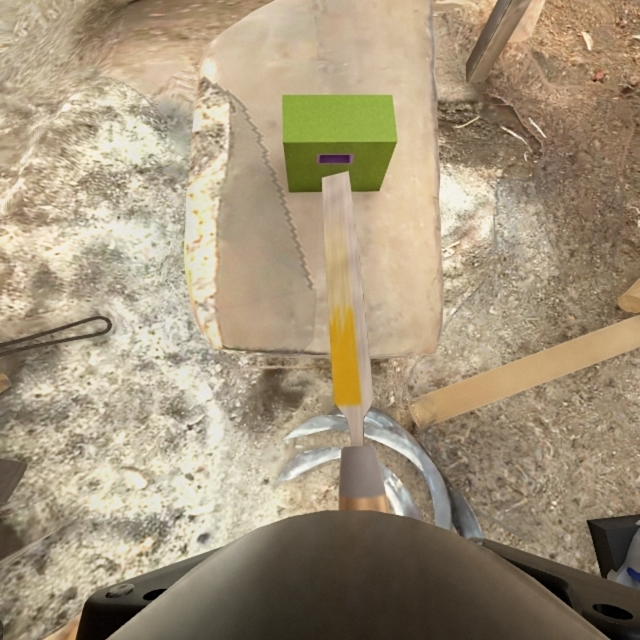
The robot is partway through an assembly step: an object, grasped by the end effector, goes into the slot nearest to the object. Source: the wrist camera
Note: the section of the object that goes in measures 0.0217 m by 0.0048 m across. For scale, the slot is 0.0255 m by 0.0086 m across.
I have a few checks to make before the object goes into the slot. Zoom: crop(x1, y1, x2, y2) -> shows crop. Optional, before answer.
crop(240, 100, 460, 320)
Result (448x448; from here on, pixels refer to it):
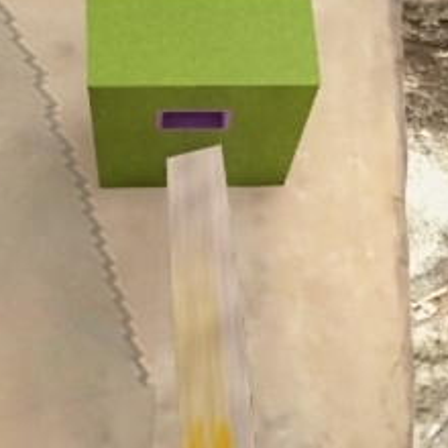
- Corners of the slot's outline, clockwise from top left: (162, 112), (226, 111), (223, 128), (161, 128)
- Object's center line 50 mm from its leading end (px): (203, 262)
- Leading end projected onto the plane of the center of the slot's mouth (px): (191, 104)

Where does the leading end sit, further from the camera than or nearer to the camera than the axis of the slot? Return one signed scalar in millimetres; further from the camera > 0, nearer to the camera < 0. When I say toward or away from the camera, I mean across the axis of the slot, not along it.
-8

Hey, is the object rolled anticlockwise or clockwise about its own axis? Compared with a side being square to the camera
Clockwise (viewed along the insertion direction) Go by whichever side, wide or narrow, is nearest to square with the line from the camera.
Anticlockwise
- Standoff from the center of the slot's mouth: 23 mm
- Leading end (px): (194, 156)

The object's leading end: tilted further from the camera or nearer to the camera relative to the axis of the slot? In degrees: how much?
Further, 9.8°

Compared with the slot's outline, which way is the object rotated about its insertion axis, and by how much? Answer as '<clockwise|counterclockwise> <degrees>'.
counterclockwise 16.3

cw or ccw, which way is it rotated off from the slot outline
ccw

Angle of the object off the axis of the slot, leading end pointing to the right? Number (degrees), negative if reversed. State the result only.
-1.0
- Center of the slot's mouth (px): (193, 120)
